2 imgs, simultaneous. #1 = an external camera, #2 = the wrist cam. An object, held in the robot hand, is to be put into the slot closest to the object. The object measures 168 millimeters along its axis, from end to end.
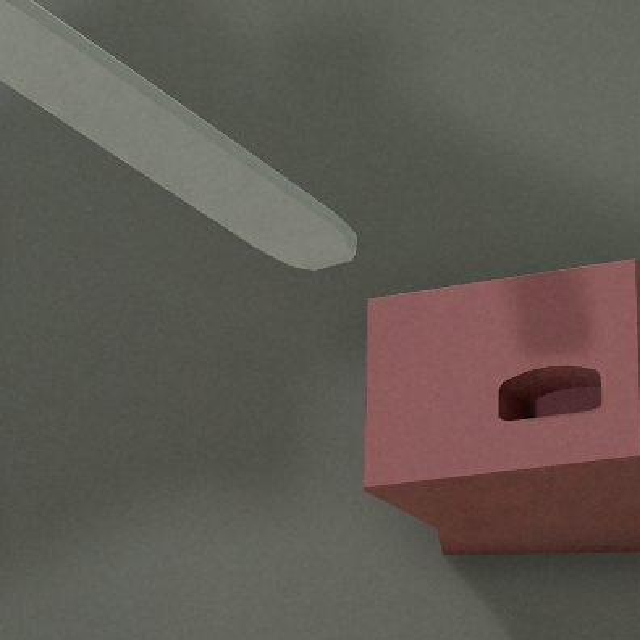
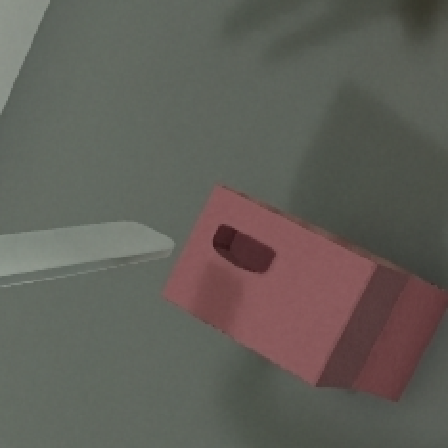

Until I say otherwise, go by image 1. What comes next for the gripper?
Swing the object's rear end 11° right and 6° down in the image, pivoting on its leading end. Move the object 6.9 mm right. Then push it straight in.
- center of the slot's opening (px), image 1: (549,391)
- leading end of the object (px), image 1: (333,257)
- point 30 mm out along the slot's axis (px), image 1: (469,324)
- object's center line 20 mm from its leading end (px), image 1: (219,179)
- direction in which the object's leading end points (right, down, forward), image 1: [0.49, 0.38, 0.78]
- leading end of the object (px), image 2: (155,237)
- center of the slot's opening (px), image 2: (241,250)
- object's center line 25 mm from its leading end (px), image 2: (104,244)
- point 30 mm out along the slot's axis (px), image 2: (185,234)
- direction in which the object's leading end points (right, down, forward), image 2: [0.40, -0.04, 0.91]
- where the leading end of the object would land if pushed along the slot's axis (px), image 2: (264,267)
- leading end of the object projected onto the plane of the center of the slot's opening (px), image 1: (505,390)
